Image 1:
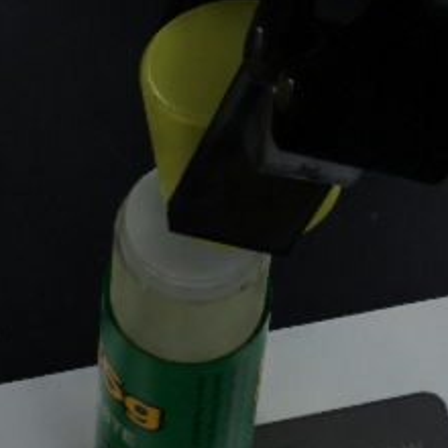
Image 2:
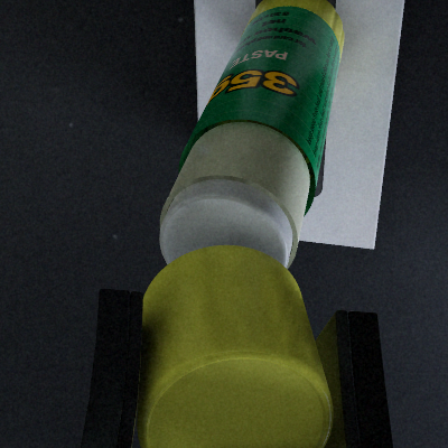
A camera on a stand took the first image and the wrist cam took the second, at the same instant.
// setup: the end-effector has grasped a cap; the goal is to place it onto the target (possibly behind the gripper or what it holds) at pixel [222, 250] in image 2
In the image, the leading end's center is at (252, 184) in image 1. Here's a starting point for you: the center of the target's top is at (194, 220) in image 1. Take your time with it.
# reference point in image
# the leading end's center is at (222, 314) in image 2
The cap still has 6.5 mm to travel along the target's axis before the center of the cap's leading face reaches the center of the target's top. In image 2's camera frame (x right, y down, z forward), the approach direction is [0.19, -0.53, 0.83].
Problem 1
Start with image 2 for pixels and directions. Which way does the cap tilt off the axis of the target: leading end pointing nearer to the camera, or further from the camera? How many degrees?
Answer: Further, 11°
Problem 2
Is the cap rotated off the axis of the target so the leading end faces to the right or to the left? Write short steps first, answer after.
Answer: Leading end at (222, 314)
20 mm back along its center line: (231, 388)
If it were straight, that would be at (197, 398)
The difference has a component of 29.9 px to the right
At about 6.16 px/mm, that's 29.9 / 6.16 = 4.9 mm
Its rear end leans asin(4.9 / 20) = 14° that way, so its leading end points to the left
=> Left
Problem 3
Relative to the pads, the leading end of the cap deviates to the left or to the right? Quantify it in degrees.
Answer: Left, 1°
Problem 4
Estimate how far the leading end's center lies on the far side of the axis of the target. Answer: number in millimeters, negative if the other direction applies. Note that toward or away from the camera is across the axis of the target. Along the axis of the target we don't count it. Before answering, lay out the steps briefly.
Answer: Image 2: leading end at (222, 314), target at (222, 250)
Image 1: leading end at (252, 184), target at (194, 220)
Let g be the gap along the axis, d the offset away from image 2's camera, and s the offset to the right in image 2
s ≈ 3.7 mm
In image 2 it looks 11.2 mm out along the axis: 0.64 g + 0.77 d - 0.02 s = 11.2
In image 1 it looks 8.9 mm across the axis (right is positive): 1.0 d - 0.08 s = 8.9
Solving: g = 6.6 mm, d = 9.2 mm
=> 9.2
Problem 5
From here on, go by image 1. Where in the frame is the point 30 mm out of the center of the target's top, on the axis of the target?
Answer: (204, 128)
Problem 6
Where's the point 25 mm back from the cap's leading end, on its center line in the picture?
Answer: (233, 77)
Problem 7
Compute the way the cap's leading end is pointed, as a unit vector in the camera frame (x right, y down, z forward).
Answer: [0.12, 0.67, 0.73]
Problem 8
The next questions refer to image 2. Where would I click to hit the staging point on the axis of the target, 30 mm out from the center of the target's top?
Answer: (181, 369)
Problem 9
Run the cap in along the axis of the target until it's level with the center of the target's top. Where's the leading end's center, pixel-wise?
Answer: (229, 292)
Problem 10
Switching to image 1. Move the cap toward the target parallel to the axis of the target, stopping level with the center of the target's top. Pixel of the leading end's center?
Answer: (249, 203)
